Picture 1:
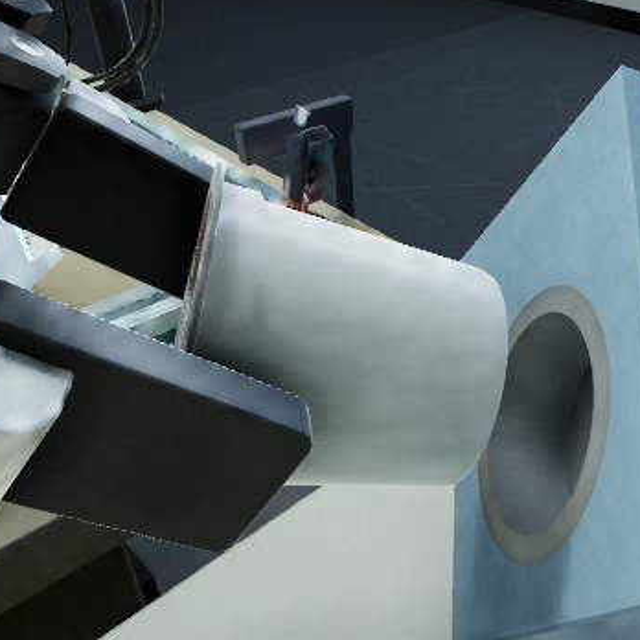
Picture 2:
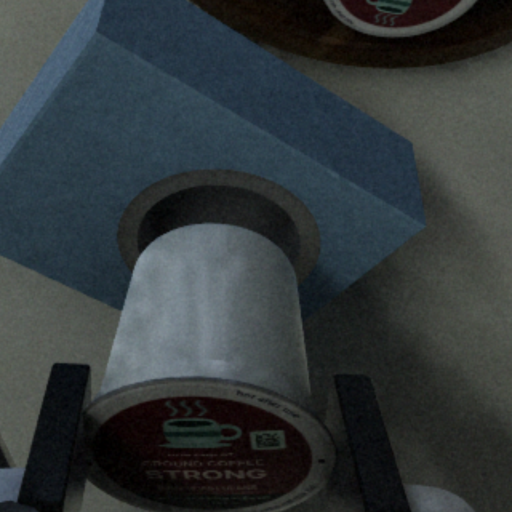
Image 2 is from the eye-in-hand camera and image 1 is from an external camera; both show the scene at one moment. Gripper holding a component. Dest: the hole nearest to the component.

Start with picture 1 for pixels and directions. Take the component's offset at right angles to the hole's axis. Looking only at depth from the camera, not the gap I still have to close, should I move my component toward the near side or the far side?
Toward the far side.
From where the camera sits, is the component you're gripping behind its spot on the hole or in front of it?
In front
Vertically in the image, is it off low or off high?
High
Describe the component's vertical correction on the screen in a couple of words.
Move it down
